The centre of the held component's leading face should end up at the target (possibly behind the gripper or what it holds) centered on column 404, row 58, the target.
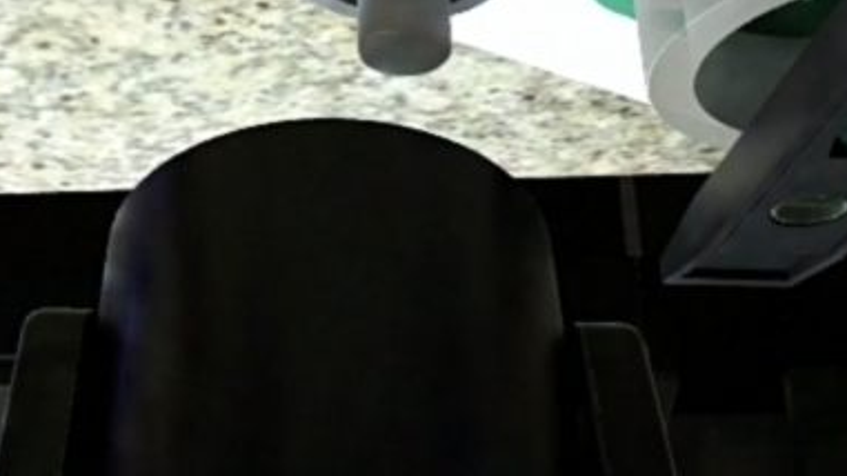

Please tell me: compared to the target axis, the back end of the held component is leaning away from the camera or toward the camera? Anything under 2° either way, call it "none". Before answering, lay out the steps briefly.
If it were straight, the held component would be seen about 70° from end-on
It's seen about 54° from end-on
Its back end leans 70 - 54 = 16° toward the camera, so its leading end points away from the camera
Answer: Toward
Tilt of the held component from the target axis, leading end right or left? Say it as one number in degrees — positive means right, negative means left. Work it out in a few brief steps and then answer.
Leading end at [328, 264]
20 mm back along its center line: [328, 417]
If it were straight, that would be at [327, 437]
The difference has a component of 2.5 px right
At about 9.26 px/mm, that's 2.5 / 9.26 = 0.3 mm
Its back end leans asin(0.3 / 20) = 1° that way, so its leading end points left
Answer: -1
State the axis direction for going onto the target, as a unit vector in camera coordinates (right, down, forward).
[0.02, -0.88, 0.47]
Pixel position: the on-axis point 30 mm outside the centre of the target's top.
[410, 285]
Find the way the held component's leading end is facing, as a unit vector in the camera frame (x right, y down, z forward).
[0.02, -0.71, 0.70]
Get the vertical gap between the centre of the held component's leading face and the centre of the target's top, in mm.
27.5 mm
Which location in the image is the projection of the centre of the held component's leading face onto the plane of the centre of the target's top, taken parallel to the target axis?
[329, 58]
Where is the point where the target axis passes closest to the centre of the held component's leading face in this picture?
[409, 264]
